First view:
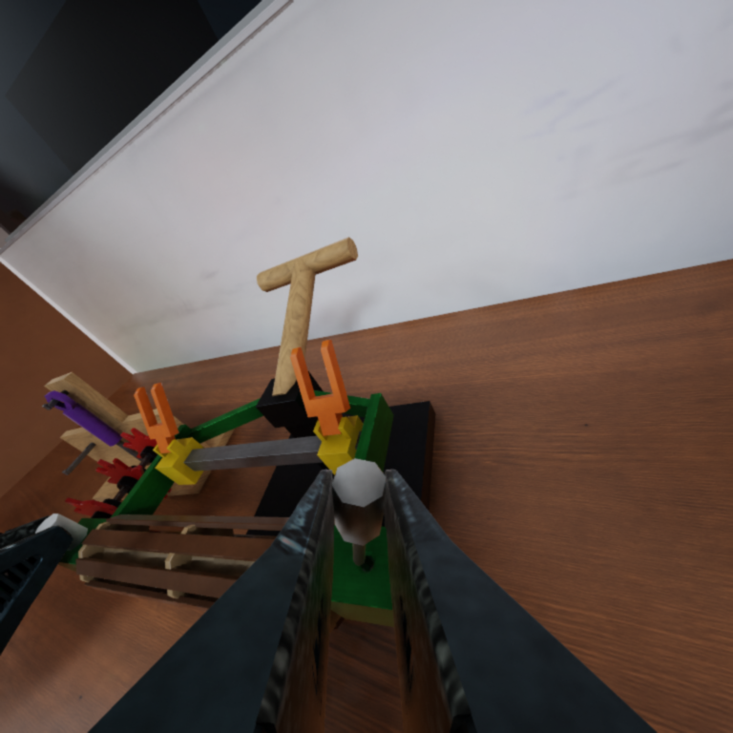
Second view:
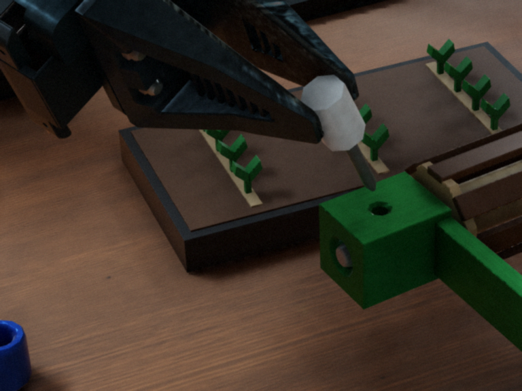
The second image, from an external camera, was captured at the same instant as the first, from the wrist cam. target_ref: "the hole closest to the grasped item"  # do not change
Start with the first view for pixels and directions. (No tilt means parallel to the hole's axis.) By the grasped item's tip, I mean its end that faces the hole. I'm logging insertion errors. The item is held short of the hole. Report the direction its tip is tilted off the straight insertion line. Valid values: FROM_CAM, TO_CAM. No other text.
FROM_CAM
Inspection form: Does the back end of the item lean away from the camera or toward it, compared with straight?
The back end leans 19° toward the camera.
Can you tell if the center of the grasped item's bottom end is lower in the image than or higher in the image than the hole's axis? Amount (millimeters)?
Lower, 2.0 mm
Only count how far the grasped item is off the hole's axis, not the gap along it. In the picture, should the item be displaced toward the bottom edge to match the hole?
No
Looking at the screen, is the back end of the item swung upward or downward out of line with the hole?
upward
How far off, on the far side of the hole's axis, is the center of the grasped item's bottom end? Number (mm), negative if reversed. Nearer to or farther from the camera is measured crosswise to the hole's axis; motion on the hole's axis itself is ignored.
-2.0
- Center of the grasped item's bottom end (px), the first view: (359, 563)
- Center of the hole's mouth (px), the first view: (366, 562)
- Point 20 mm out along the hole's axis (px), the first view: (342, 540)
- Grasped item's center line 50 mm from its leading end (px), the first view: (359, 489)
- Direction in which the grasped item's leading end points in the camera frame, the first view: [-0.01, 0.78, 0.62]
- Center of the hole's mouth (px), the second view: (380, 208)
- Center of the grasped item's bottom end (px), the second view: (373, 189)
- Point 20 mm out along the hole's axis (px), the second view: (380, 159)
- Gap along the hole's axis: 6.6 mm
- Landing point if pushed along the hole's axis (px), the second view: (373, 205)
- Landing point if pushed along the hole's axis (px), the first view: (366, 570)
